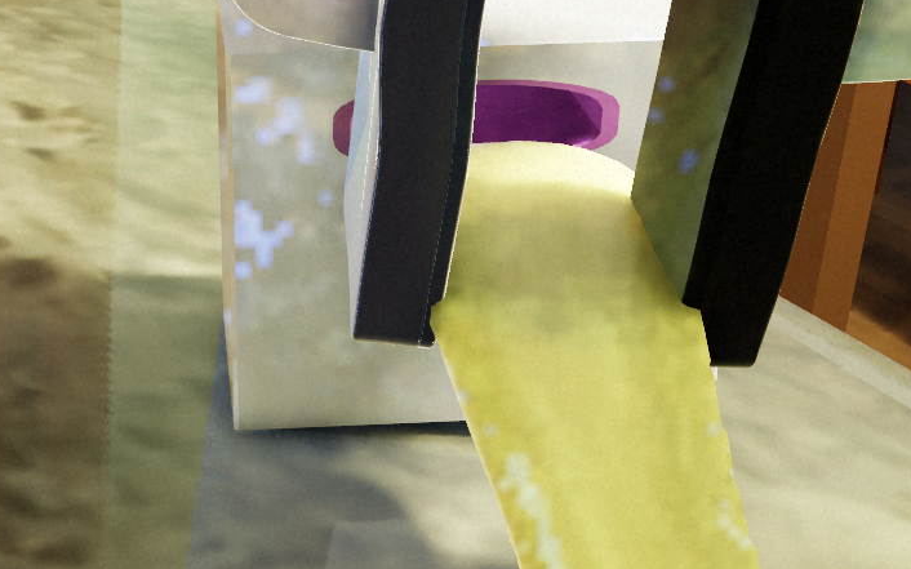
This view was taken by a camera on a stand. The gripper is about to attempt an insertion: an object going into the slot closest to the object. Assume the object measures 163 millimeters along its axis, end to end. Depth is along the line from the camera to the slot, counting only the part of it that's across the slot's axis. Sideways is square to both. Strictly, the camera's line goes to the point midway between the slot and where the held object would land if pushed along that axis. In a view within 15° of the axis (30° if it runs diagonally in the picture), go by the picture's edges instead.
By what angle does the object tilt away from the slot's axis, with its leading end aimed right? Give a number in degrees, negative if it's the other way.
2
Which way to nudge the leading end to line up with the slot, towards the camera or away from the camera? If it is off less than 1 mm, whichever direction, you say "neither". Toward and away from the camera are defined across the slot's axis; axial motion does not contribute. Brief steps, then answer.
Leading end at (506, 150), slot at (476, 124)
Gap along the axis ≈ 17.2 mm
Pushed straight in, it lands at (475, 94)
Its miss has a component of 26.3 px towards the camera
Scale that way ≈ 8.54 px/mm
Offset = 26.3 / 8.54 = 3.1 mm
So: away
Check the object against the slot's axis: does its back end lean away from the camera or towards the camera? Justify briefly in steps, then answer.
Leading end at (506, 150)
50 mm back along its center line: (607, 380)
If it were straight, that would be at (641, 394)
The difference has a component of 27.1 px towards the camera
At about 12.04 px/mm, that's 27.1 / 12.04 = 2.3 mm
Its back end leans asin(2.3 / 50) = 3° that way, so its leading end points away from the camera
So: towards
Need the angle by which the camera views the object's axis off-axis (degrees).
21 degrees
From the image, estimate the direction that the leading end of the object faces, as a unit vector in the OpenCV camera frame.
[-0.01, -0.34, 0.94]
